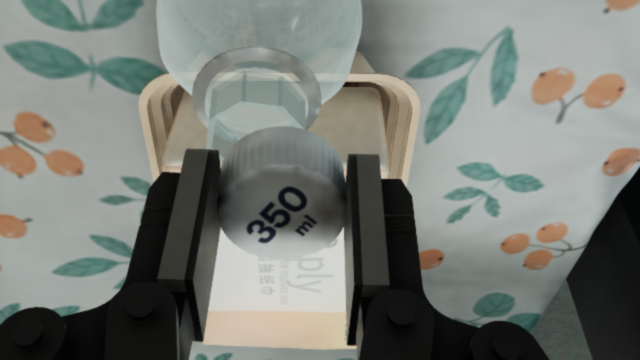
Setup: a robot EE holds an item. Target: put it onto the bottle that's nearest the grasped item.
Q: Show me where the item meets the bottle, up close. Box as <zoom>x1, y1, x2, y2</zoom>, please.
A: <zoom>160, 70, 390, 300</zoom>
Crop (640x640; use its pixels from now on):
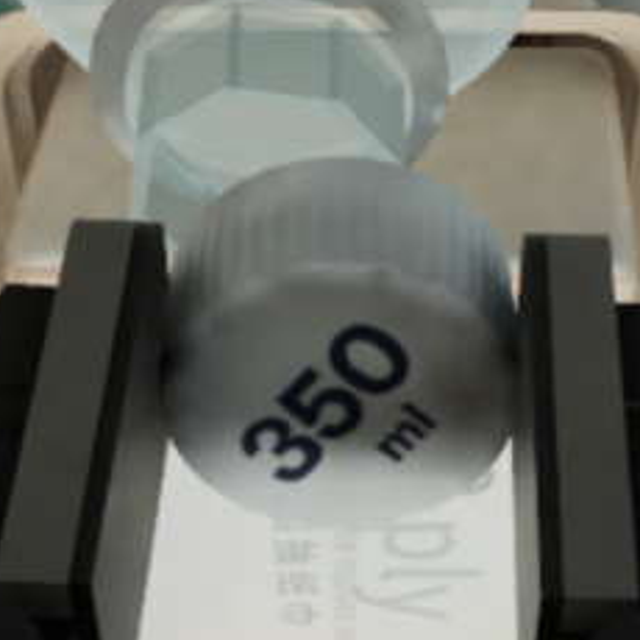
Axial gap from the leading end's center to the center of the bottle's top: 5 mm
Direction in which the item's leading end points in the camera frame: [-0.04, -0.63, 0.77]
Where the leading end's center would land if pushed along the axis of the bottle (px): [341, 251]
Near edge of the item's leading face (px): [346, 154]
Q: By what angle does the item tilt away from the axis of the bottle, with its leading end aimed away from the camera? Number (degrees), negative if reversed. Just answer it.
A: 7
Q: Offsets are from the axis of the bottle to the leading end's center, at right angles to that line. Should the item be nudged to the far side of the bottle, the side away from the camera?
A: No
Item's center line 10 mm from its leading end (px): [341, 372]
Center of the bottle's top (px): [265, 194]
